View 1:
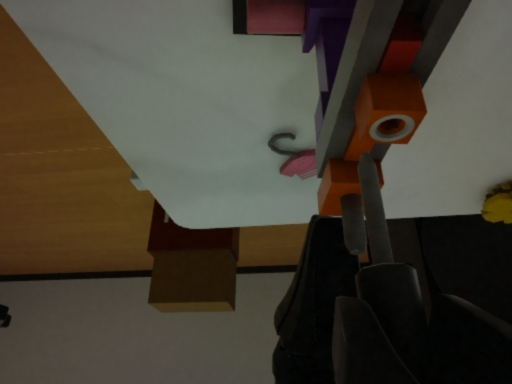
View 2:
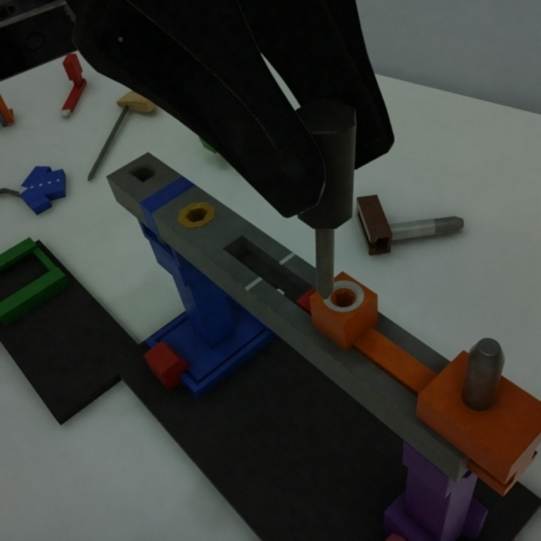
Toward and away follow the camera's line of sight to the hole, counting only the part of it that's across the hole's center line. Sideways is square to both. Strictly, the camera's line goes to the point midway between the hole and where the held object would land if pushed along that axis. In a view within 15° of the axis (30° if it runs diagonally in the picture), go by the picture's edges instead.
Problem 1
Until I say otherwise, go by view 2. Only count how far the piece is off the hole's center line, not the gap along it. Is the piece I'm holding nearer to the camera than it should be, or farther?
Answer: It's nearer than it should be.
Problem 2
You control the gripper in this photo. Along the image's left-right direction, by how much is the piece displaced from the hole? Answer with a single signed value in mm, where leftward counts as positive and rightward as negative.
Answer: +6.5 mm
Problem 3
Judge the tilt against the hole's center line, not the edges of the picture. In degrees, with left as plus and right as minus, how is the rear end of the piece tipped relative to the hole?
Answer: -4°
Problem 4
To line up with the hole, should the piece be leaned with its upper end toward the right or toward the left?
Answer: Its upper end should be leaned toward the left.
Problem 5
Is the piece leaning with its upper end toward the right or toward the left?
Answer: Its upper end is leaning toward the right.
